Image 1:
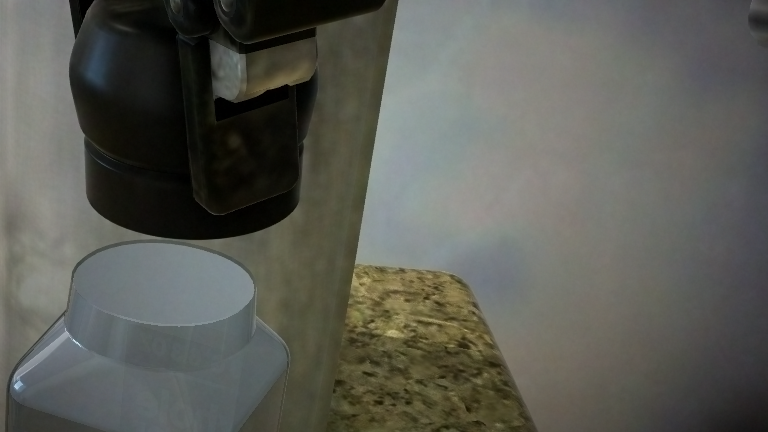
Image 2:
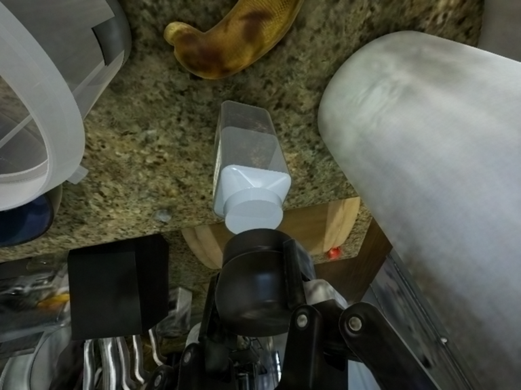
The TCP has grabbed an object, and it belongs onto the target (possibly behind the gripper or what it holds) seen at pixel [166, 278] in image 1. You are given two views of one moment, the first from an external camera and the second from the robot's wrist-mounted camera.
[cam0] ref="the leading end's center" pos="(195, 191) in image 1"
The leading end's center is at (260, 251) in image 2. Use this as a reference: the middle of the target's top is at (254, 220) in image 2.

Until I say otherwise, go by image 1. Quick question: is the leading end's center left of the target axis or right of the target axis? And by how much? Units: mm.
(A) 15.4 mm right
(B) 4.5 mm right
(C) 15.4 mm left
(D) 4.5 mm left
B

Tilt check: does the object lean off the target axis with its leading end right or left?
Right

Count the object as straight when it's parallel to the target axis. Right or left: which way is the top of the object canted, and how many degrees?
Left, 4.3 degrees

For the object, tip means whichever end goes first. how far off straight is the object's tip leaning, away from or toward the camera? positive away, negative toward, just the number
+3.2°

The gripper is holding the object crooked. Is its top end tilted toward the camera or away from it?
toward
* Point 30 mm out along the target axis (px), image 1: (177, 158)
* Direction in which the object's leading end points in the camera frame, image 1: [-0.10, 0.89, 0.44]
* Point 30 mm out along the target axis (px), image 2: (260, 259)
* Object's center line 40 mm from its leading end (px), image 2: (265, 317)
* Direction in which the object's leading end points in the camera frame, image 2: [-0.07, -0.65, 0.75]
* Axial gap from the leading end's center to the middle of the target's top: 22.2 mm
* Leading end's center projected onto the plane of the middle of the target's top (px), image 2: (256, 224)
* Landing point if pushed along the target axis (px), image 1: (185, 279)

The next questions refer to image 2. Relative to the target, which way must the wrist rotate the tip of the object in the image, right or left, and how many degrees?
Left, 3.3 degrees

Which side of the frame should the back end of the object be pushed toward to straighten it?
Right
